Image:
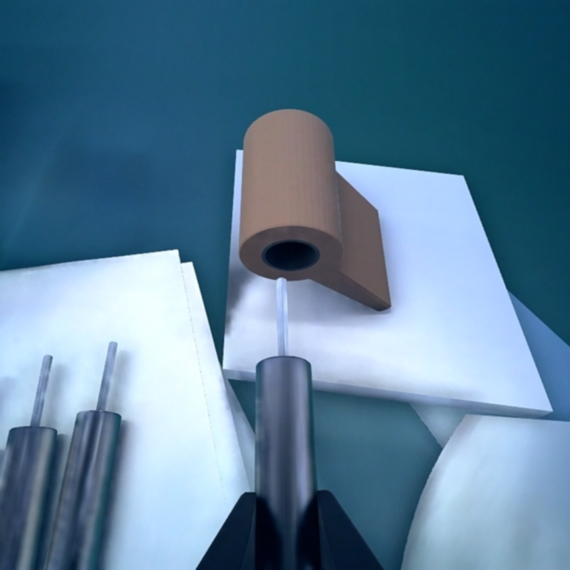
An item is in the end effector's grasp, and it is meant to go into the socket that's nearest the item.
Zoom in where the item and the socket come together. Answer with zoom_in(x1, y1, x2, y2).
zoom_in(60, 120, 390, 450)
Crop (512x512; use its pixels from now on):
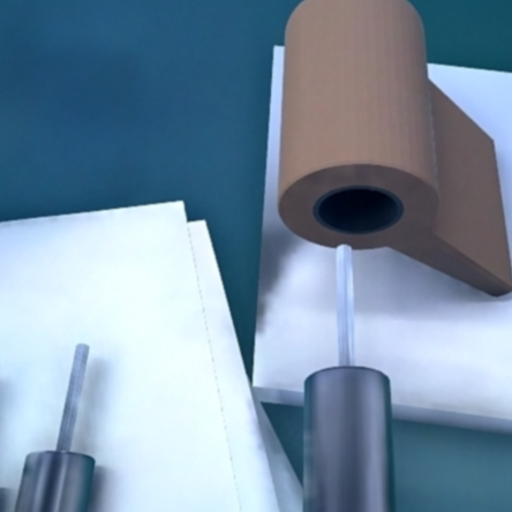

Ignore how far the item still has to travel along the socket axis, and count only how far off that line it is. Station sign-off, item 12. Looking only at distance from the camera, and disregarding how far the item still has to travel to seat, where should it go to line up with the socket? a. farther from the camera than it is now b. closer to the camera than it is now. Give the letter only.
a

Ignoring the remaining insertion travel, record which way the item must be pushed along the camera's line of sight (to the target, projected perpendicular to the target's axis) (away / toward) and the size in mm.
Away, 5.0 mm

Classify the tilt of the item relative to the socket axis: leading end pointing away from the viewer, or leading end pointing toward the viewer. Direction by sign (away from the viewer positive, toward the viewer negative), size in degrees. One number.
2

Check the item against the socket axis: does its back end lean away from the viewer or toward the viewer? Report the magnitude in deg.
toward, 2 degrees

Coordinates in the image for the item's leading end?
(343, 247)

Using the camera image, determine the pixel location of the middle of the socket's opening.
(358, 211)

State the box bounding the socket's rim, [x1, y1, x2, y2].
[318, 188, 398, 231]

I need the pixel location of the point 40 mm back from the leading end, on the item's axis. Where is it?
(349, 461)

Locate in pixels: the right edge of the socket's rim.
(398, 210)

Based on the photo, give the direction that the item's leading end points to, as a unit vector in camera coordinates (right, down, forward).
[-0.02, -0.86, 0.51]

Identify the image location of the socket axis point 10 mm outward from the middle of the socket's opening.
(359, 254)

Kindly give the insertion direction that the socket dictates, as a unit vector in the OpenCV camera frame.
[-0.01, -0.88, 0.48]

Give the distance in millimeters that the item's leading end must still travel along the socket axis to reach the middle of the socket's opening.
11.2 mm

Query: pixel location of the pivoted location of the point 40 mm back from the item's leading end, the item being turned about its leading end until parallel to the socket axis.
(345, 463)

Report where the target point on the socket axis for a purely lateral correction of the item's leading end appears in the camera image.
(359, 259)

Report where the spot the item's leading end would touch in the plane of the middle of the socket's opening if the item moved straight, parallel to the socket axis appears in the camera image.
(343, 198)
